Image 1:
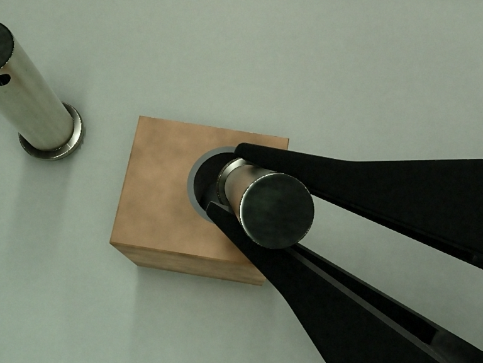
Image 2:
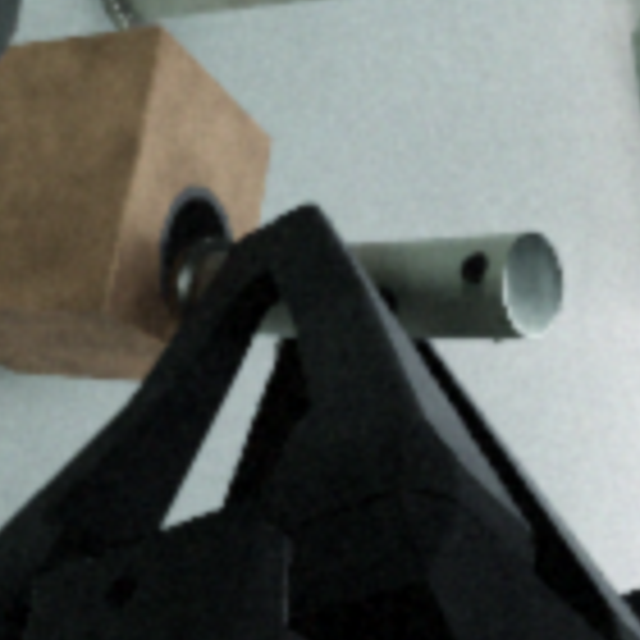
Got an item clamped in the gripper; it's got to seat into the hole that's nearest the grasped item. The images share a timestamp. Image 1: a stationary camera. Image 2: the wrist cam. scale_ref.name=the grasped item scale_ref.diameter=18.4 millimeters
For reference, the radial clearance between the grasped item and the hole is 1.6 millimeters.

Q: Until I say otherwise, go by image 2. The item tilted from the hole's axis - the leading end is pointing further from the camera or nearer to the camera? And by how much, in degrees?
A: Further, 21°
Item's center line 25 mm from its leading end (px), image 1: (255, 194)
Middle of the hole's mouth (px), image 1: (228, 185)
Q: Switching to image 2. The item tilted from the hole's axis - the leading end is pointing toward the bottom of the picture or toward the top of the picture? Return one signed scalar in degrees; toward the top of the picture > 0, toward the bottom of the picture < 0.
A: -1
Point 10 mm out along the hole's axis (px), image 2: (252, 261)
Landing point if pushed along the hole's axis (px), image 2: (190, 292)
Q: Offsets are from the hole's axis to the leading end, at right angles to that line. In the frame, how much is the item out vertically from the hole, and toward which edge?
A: 5.0 mm, toward the bottom edge
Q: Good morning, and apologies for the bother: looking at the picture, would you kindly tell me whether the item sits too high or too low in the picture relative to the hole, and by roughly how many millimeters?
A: Too low, by 5.0 mm
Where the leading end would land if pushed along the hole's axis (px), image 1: (246, 190)
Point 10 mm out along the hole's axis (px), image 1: (228, 175)
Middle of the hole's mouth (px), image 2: (199, 261)
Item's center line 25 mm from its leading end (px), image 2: (319, 291)
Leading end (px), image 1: (246, 187)
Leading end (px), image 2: (209, 292)
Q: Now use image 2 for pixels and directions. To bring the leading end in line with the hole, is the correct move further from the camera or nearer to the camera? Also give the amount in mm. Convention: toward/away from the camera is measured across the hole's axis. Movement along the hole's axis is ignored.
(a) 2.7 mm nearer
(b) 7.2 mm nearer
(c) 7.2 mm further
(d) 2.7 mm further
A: d
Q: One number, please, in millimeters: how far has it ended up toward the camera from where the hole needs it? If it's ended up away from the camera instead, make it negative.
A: +2.7 mm
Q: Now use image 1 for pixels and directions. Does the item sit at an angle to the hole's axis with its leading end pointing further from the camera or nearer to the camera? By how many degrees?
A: Further, 21°
